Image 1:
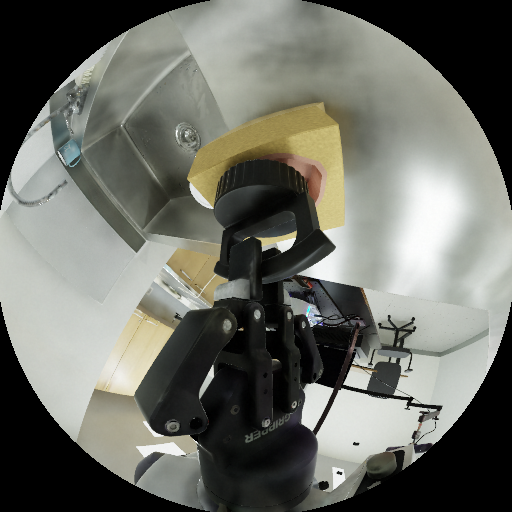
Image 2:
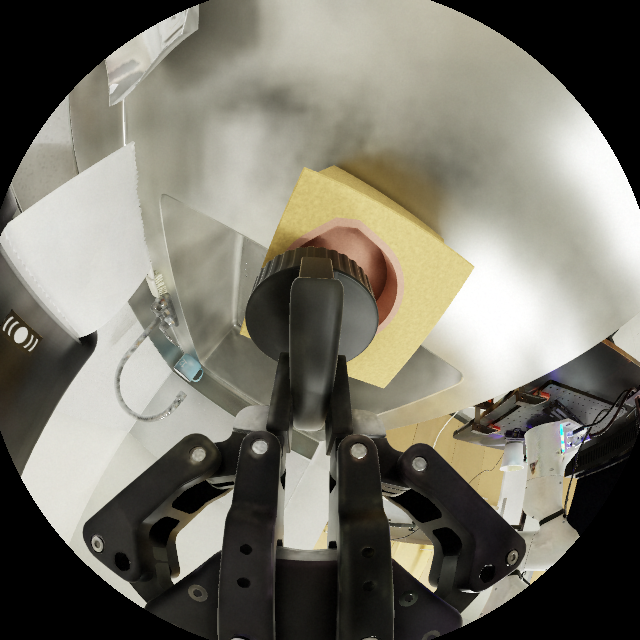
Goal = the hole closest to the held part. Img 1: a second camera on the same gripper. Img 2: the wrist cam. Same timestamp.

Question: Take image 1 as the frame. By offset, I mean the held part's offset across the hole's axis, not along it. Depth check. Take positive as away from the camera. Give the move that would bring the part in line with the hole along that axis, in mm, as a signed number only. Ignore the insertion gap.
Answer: +10.1
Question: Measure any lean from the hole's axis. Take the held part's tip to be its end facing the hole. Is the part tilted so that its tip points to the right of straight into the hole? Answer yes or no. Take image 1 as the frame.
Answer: yes
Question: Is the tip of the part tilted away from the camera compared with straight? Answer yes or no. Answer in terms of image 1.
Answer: no
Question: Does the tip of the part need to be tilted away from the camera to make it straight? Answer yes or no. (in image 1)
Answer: yes
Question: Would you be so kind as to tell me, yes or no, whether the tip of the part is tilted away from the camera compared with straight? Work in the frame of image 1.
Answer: No
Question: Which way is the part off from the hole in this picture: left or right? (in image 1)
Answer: left
